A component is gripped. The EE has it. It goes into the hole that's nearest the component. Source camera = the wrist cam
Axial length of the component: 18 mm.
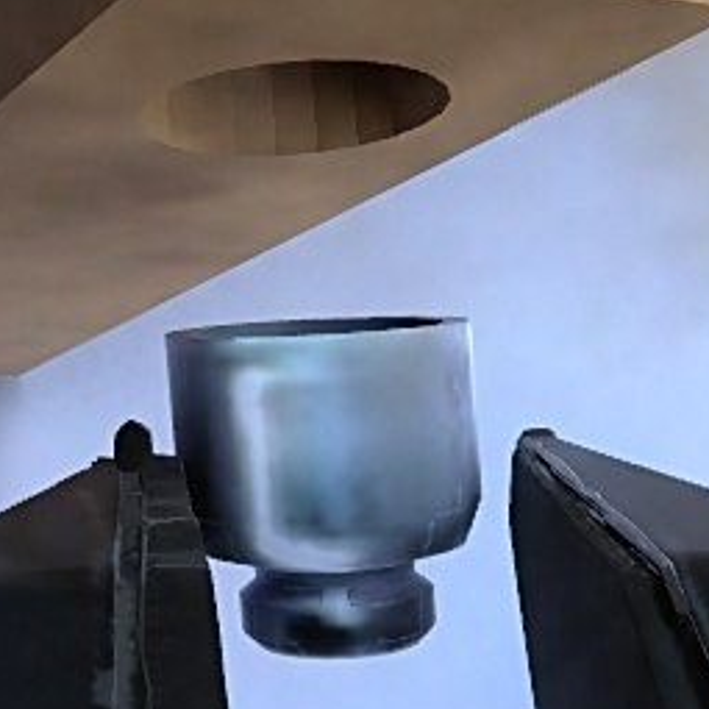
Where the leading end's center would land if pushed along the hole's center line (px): (300, 123)

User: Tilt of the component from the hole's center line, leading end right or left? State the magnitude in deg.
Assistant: 0°
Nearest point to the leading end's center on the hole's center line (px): (309, 315)
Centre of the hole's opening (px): (293, 111)
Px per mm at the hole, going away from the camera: 5.4
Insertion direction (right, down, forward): [-0.06, -0.96, 0.27]
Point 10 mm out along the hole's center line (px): (306, 279)
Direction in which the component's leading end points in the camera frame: [-0.07, -1.00, 0.01]
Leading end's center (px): (316, 323)

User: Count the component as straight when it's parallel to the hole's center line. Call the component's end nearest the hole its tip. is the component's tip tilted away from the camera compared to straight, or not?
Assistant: no

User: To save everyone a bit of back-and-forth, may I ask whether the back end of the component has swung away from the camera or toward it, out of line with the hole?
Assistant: Away

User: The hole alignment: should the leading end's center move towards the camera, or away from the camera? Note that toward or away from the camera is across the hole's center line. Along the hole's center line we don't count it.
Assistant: Towards

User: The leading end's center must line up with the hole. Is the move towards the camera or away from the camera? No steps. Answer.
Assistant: Towards
